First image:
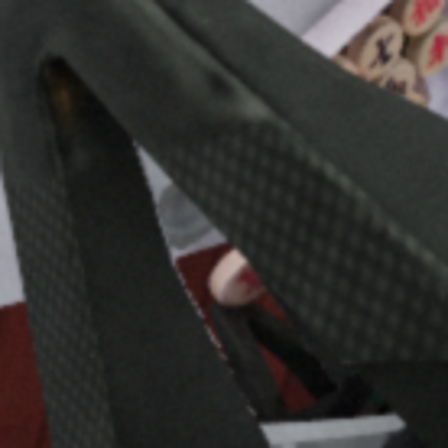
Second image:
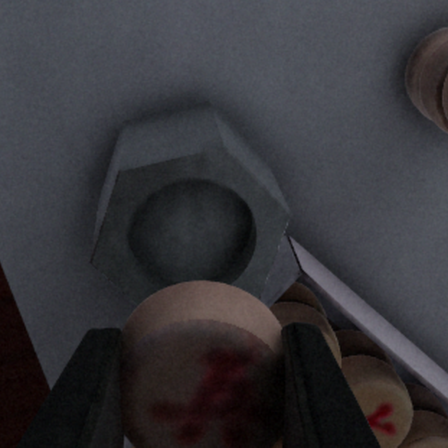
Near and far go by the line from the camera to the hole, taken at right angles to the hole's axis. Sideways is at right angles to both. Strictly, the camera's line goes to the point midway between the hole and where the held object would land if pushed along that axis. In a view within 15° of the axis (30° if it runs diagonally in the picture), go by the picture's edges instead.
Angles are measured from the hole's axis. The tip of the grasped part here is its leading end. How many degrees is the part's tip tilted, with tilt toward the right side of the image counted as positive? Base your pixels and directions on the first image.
5°
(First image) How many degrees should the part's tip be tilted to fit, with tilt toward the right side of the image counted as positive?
-5°
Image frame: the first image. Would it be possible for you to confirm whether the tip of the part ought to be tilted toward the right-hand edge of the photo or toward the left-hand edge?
It ought to be tilted toward the left-hand edge.
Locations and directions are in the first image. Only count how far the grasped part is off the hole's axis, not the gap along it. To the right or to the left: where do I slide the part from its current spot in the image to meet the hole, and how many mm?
To the right, 5 mm
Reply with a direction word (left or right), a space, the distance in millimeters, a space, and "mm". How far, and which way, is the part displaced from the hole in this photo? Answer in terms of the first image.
left 5 mm
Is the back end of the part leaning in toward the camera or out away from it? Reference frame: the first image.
away
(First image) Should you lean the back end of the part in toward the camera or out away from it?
toward
